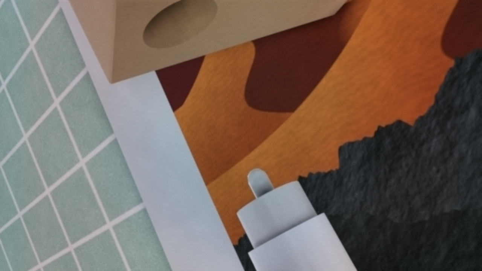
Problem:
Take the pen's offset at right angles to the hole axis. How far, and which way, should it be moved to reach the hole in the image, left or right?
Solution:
1.1 mm right
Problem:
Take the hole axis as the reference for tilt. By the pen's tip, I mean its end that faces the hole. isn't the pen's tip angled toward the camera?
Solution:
no
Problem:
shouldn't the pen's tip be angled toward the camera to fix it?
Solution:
yes
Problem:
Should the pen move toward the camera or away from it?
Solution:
toward
